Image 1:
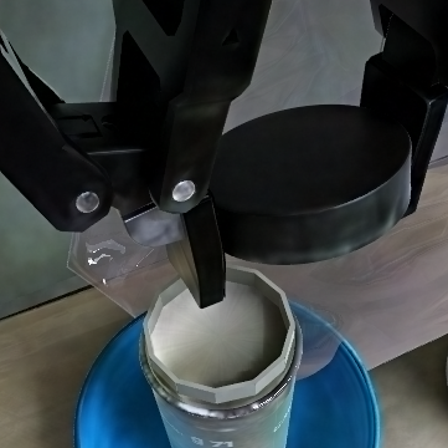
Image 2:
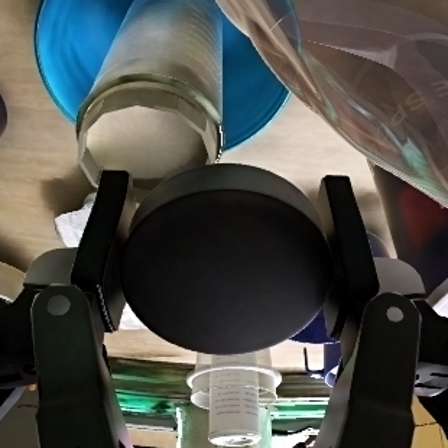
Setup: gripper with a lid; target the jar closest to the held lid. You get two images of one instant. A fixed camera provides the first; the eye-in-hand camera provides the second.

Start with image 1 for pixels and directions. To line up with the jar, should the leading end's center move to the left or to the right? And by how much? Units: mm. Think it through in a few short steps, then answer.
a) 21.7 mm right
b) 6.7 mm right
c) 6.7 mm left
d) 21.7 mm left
Leading end at (301, 201), jar at (218, 323)
Gap along the axis ≈ 35.5 mm
Pushed straight on, it lands at (293, 286)
Its miss has a component of 74.6 px to the right
Scale that way ≈ 3.44 px/mm
Offset = 74.6 / 3.44 = 21.7 mm
Answer: d
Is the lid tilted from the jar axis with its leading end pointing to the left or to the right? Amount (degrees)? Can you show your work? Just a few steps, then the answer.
Leading end at (301, 201)
10 mm back along its center line: (297, 163)
If it were straight, that would be at (304, 170)
The difference has a component of 6.8 px to the left
At about 4.4 px/mm, that's 6.8 / 4.4 = 1.5 mm
Its rear end leans asin(1.5 / 10) = 9° that way, so its leading end points to the right
Answer: Right, 9°
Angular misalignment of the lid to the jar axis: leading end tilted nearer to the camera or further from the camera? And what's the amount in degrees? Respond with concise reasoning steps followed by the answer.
If it were straight, the lid would be seen about 43° from end-on
It's seen about 58° from end-on
Its rear end leans 58 - 43 = 15° further from the camera, so its leading end points nearer to the camera
Answer: Nearer, 15°
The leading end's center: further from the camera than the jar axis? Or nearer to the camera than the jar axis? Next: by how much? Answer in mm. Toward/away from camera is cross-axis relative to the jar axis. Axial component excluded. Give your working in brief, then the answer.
Image 1: leading end at (301, 201), jar at (218, 323)
Image 2: leading end at (226, 253), jar at (144, 160)
Let g be the gap along the axis, d the offset away from image 1's camera, and s the offset to the right in image 1
s ≈ 21.7 mm
In image 1 it looks 27.5 mm out along the axis: 0.53 g + 0.84 d - 0.1 s = 27.5
In image 2 it looks 18.9 mm out along the axis: 0.67 g - 0.71 d + 0.19 s = 18.9
Solving: g = 35.6 mm, d = 12.8 mm
Answer: Further, 12.8 mm
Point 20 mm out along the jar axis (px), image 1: (214, 282)
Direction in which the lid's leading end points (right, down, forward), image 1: [0.22, 0.68, 0.70]
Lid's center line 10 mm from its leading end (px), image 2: (226, 278)
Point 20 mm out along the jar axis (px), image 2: (135, 207)
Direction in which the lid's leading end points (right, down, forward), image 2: [0.01, -0.43, 0.91]
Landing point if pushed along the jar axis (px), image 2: (225, 160)
